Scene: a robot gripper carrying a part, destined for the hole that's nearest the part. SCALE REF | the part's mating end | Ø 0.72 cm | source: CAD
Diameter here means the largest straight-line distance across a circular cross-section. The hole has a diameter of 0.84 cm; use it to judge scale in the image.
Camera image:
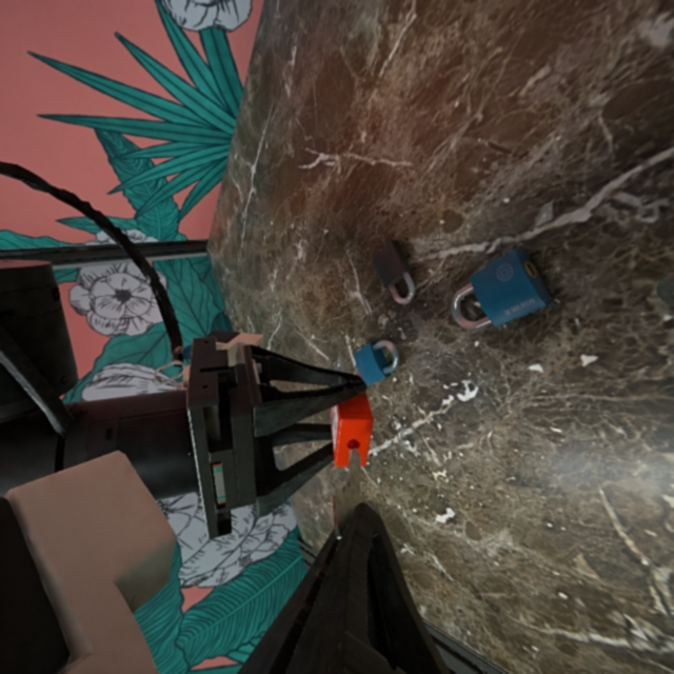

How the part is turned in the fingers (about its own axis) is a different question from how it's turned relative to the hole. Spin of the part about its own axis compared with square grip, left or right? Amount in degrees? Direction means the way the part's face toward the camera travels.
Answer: Unclear from this view: probably between 26° left and 3° right. A closer look or another angle would help.

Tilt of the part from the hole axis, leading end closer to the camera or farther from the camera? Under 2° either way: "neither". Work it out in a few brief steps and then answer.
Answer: Leading end at x=355, y=450
30 mm back along its center line: x=353, y=494
If it were straight, that would be at x=364, y=498
The difference has a component of 5.1 px closer to the camera
At about 1.38 px/mm, that's 5.1 / 1.38 = 3.7 mm
Its tail end leans asin(3.7 / 30) = 7° that way, so its leading end points farther from the camera
=> Farther

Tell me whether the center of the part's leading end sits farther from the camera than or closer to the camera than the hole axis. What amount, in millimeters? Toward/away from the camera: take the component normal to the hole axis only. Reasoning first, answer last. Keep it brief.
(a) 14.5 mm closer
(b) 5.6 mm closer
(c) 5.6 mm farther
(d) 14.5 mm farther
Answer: Leading end at x=355, y=450, hole at x=353, y=444
Gap along the axis ≈ 9.8 mm
Pushed straight in, it lands at x=352, y=437
Its miss has a component of 7.0 px closer to the camera
Scale that way ≈ 1.24 px/mm
Offset = 7.0 / 1.24 = 5.6 mm
=> b

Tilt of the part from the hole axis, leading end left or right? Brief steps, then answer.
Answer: Leading end at x=355, y=450
30 mm back along its center line: x=353, y=494
If it were straight, that would be at x=364, y=498
The difference has a component of 9.9 px left
At about 2.11 px/mm, that's 9.9 / 2.11 = 4.7 mm
Its tail end leans asin(4.7 / 30) = 9° that way, so its leading end points right
=> Right

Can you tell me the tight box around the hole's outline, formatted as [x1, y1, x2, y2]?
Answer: [346, 439, 360, 449]

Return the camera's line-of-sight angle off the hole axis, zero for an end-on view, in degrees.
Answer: 46

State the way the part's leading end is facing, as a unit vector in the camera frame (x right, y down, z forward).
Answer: [0.09, -0.36, 0.93]

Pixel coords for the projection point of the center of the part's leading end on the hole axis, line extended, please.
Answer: x=356, y=457
